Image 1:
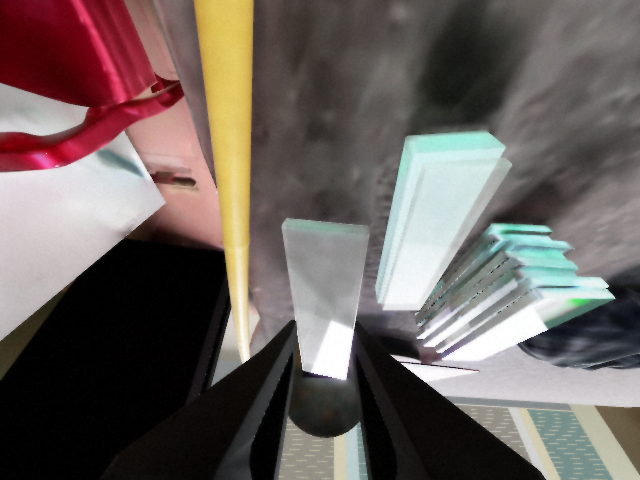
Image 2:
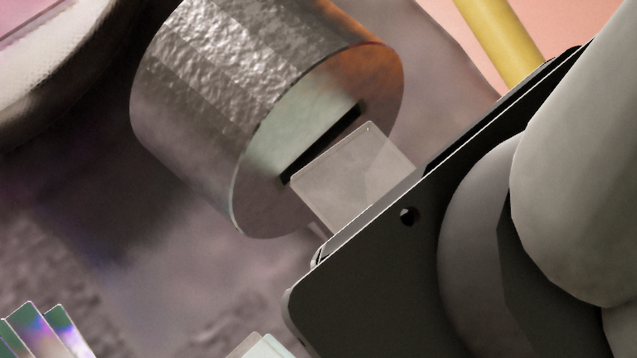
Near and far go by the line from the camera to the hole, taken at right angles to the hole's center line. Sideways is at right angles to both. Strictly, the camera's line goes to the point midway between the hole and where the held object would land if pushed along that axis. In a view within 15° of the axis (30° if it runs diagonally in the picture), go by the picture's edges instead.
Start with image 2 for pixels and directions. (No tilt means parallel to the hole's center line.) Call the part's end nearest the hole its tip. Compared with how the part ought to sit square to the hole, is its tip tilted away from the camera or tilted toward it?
Toward it
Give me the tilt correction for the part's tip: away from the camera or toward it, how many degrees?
Away from the camera, 10°
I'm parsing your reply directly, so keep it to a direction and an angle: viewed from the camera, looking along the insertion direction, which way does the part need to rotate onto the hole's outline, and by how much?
counterclockwise 9°
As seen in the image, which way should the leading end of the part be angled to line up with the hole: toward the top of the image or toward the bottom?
bottom
